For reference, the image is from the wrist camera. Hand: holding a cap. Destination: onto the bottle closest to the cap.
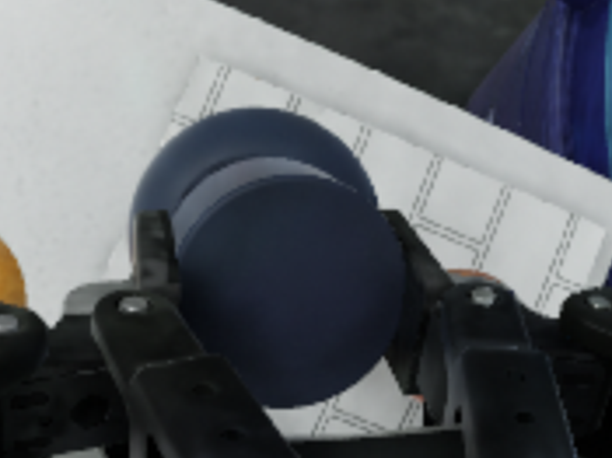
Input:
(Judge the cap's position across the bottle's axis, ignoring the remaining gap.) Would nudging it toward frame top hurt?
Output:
No
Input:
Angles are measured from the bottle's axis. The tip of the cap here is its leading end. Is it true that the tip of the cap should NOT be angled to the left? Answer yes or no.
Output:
yes
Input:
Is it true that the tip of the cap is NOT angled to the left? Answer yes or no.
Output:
no
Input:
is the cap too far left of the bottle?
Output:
no
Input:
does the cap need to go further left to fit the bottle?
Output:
yes
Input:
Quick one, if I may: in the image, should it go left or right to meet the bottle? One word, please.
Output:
left
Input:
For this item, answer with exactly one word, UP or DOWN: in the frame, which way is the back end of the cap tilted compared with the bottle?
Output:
DOWN
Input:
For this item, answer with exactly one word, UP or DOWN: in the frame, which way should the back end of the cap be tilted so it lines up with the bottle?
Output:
UP
